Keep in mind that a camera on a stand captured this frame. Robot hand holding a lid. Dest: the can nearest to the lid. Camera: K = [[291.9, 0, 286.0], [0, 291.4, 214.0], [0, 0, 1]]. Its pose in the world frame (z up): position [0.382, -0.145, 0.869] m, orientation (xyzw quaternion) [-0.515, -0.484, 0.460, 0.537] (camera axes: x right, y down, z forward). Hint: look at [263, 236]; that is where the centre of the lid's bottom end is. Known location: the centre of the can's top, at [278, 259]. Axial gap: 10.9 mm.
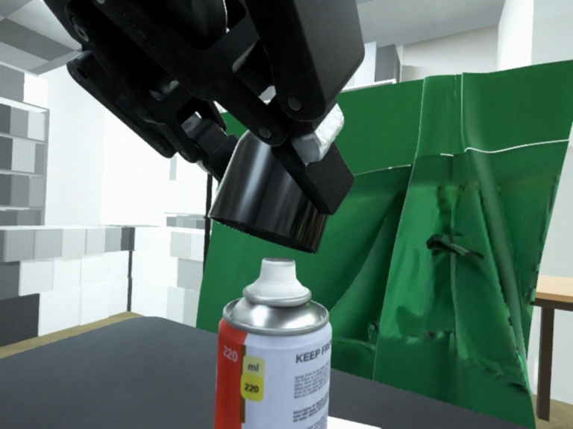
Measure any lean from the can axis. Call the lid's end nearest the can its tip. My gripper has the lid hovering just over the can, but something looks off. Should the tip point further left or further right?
Further right.
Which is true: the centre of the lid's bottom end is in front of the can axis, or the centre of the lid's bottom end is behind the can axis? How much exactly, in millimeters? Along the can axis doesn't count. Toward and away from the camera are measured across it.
Can't tell exactly from this view: somewhere between 12.0 mm in front and 1.0 mm behind. A closer look or another angle would help.
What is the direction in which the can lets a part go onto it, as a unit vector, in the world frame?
[0.00, 0.00, -1.00]
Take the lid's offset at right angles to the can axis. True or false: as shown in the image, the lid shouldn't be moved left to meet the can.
True
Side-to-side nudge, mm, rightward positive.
7.8 mm
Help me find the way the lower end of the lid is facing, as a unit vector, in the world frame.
[0.14, -0.29, -0.95]
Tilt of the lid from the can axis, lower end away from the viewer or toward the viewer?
toward
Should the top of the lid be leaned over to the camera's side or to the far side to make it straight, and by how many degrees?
To the camera's side, 9.2 degrees.
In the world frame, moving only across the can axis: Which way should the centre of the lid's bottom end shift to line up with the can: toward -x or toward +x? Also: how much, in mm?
Can't tell exactly from this view: somewhere between 9.0 mm -x and 3.0 mm +x. A closer look or another angle would help.
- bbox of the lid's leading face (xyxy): [207, 215, 317, 254]
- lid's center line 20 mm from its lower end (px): [276, 196]
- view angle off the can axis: 81.2°
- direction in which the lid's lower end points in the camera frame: [-0.32, 0.93, -0.17]
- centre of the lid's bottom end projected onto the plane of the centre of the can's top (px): [262, 259]
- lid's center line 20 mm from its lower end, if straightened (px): [265, 193]
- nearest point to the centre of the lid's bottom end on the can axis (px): [279, 236]
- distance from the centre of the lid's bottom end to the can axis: 8.2 mm
